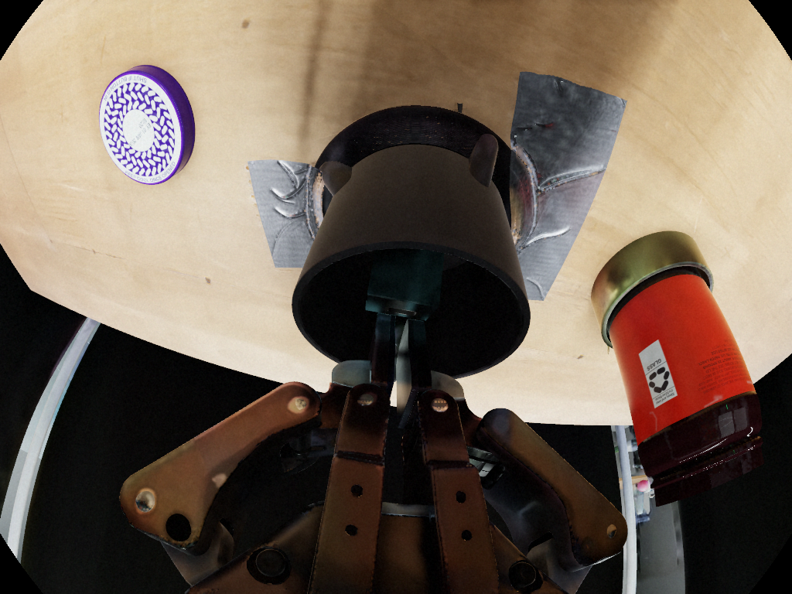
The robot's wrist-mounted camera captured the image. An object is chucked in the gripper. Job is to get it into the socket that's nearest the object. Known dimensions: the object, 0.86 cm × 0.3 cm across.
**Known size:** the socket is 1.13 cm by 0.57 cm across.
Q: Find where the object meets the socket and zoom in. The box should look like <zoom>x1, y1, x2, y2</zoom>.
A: <zoom>350, 250, 450, 350</zoom>
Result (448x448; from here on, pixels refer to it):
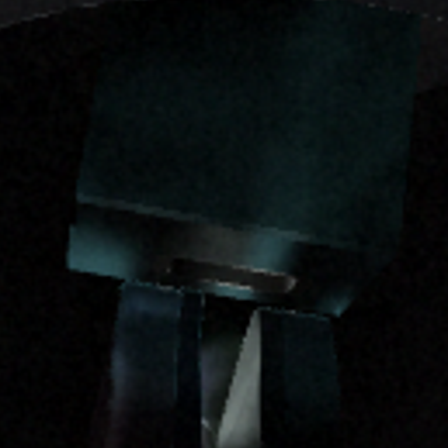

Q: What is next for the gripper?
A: Turn the object 14° counterclockwise, as seen from its rear end. Move the object 2 mm right and 9 mm closer to the camera. Then guide it straight in.

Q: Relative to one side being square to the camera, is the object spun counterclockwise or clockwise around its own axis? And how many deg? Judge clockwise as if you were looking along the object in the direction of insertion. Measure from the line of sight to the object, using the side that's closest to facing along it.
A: 19° clockwise

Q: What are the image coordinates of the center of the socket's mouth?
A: (231,275)

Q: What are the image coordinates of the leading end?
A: (204,311)

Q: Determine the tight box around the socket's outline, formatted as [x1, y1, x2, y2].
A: [166, 256, 298, 294]

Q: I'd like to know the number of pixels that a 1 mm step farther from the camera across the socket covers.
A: 3.0

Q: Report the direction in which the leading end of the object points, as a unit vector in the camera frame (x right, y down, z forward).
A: [0.13, -0.94, 0.32]

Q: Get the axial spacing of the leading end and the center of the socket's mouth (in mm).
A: 1

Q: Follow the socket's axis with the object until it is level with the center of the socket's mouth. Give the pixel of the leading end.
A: (206,296)

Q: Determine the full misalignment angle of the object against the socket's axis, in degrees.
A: 1
